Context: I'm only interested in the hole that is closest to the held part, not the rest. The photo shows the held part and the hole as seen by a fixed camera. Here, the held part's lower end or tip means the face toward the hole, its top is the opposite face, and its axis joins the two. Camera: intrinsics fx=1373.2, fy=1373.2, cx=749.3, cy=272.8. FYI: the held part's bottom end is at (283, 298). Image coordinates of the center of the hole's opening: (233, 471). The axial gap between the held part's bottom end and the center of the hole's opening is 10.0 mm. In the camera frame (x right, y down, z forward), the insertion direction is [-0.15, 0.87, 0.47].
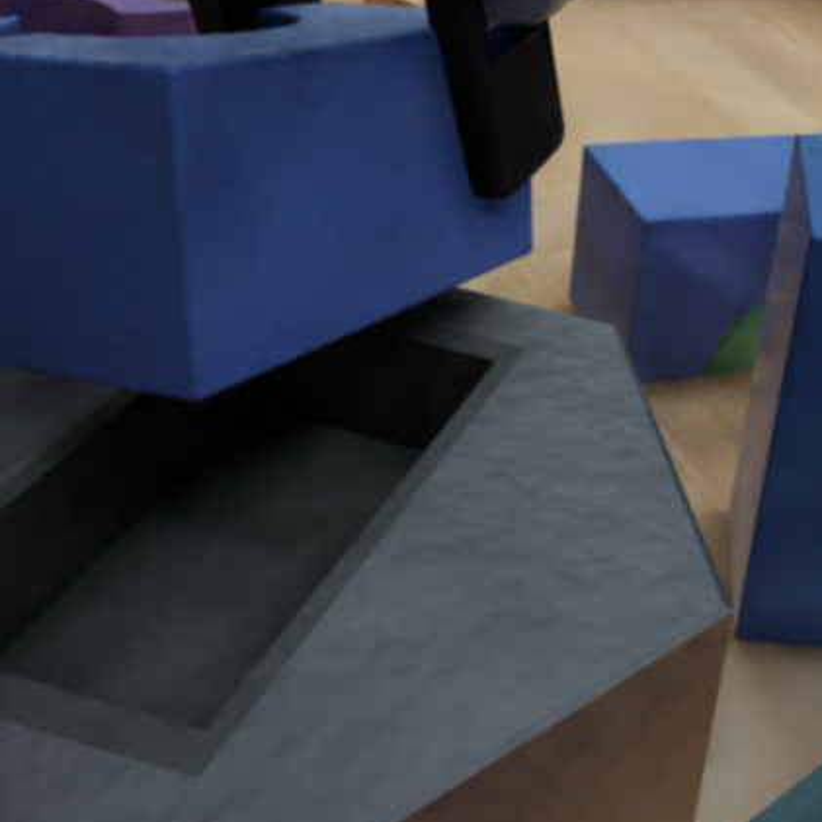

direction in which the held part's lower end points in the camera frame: [-0.02, 0.96, 0.27]
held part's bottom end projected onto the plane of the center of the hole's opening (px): (284, 359)
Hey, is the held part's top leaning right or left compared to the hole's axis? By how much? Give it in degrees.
left, 2.6°
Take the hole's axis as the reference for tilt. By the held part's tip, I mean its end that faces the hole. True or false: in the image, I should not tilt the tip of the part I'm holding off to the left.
False
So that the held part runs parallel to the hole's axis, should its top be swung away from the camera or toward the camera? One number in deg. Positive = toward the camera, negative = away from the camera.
14.2
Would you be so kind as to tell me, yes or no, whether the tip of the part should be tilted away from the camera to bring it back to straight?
Yes
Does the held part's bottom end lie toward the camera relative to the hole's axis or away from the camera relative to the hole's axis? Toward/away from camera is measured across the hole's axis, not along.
away
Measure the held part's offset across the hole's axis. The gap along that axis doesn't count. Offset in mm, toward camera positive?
-26 mm
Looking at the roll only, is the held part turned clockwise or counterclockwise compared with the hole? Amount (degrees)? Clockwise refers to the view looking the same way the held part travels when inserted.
clockwise, 9.2°
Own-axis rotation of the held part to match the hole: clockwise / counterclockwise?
counterclockwise
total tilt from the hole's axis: 14.4°
